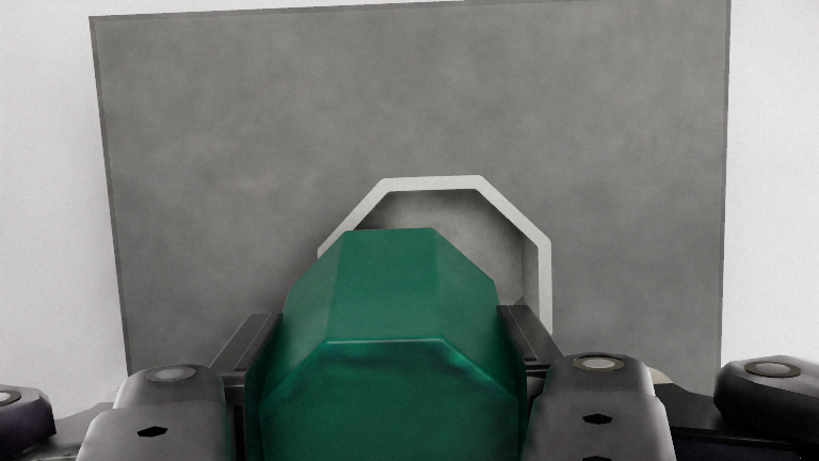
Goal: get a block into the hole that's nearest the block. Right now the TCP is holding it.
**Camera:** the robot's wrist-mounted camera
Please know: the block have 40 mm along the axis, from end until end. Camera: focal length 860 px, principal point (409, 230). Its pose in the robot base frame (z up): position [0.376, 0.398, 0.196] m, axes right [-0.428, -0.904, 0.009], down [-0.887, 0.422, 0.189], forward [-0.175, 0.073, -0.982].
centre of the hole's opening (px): (435, 292)
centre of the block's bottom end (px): (393, 322)
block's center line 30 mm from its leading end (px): (390, 418)
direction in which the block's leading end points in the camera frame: [0.00, -0.38, 0.93]
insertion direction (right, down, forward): [-0.01, -0.19, 0.98]
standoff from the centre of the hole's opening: 5.0 mm
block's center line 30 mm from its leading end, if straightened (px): (391, 382)
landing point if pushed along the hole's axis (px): (393, 314)
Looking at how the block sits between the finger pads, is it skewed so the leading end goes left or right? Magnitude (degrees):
right, 0.8°
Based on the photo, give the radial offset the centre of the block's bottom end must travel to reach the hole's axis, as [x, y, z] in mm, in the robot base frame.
[0.5, -8.8, 0.0]
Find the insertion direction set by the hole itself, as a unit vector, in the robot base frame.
[0.00, 0.00, -1.00]
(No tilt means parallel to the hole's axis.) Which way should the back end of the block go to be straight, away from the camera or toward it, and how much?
Toward the camera, 11.3 degrees.
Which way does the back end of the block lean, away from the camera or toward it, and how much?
Away from the camera, 11.3 degrees.
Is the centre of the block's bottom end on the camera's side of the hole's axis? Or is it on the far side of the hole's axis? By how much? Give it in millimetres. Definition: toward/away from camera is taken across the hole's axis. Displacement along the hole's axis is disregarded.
far side, 3.8 mm
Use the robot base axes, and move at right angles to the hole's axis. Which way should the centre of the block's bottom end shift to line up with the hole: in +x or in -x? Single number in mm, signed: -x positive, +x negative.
-0.5
